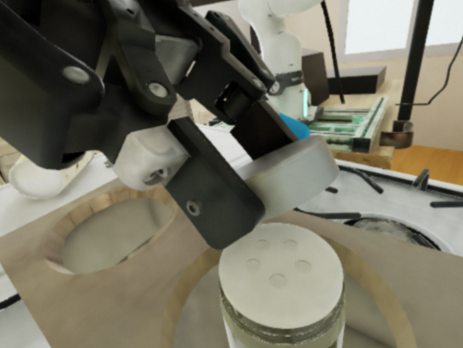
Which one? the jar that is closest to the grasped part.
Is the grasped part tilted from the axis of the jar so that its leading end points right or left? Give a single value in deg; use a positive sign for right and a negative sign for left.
22
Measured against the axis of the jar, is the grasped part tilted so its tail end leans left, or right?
Left
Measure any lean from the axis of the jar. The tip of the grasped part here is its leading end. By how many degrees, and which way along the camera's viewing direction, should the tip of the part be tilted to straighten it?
17° away from the camera
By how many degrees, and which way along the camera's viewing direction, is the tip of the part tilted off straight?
17° toward the camera
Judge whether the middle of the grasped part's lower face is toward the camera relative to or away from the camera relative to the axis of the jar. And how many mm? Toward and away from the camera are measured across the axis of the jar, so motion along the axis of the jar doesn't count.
Away, 17.1 mm
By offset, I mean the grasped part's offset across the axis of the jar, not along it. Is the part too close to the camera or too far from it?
Too far
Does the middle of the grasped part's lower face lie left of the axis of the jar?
No
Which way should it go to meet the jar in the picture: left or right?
Left
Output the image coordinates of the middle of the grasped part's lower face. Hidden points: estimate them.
[277, 194]
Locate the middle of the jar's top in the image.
[276, 259]
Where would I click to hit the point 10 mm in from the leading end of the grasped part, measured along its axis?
[265, 169]
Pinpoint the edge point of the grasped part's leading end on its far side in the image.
[281, 178]
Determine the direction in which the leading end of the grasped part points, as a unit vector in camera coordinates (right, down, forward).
[0.45, 0.89, 0.06]
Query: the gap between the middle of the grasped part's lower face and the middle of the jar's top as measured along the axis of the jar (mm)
14.5 mm
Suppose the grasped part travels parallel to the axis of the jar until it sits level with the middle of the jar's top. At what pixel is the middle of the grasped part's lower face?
[279, 225]
